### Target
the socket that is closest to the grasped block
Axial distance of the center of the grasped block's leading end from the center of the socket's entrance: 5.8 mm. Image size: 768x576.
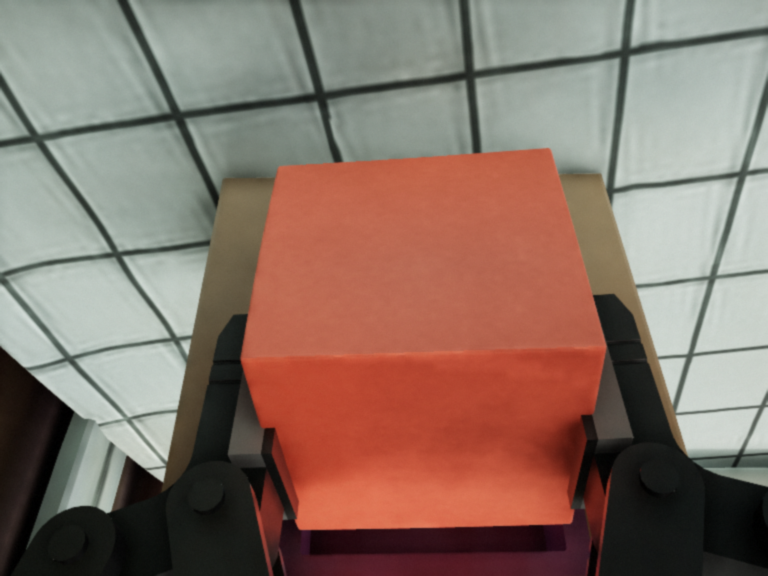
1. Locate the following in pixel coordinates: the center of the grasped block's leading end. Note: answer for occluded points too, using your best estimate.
[428, 422]
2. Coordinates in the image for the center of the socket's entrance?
[427, 438]
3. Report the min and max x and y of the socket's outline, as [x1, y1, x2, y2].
[300, 343, 568, 554]
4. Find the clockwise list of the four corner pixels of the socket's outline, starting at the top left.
[313, 345], [531, 343], [568, 551], [300, 554]
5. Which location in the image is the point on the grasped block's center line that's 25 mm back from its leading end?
[422, 341]
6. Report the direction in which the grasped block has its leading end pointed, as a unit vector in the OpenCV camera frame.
[0.09, 0.72, 0.69]
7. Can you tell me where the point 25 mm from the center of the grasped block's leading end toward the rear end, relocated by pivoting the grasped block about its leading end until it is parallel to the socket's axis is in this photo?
[434, 352]
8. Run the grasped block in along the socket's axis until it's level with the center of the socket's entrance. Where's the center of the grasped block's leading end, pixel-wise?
[427, 435]
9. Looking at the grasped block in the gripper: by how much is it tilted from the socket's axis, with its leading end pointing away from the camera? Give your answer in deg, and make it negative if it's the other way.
-6
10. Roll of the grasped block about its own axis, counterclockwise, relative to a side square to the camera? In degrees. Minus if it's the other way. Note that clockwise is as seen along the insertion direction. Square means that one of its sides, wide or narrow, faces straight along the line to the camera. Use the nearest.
-1
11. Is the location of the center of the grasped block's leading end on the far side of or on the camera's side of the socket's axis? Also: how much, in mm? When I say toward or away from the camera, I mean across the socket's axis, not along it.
0.6 mm to the far side
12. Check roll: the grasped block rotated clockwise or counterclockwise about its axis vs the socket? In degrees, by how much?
1° clockwise
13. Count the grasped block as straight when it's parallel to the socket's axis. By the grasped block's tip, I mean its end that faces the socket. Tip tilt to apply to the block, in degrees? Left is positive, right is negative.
+5°
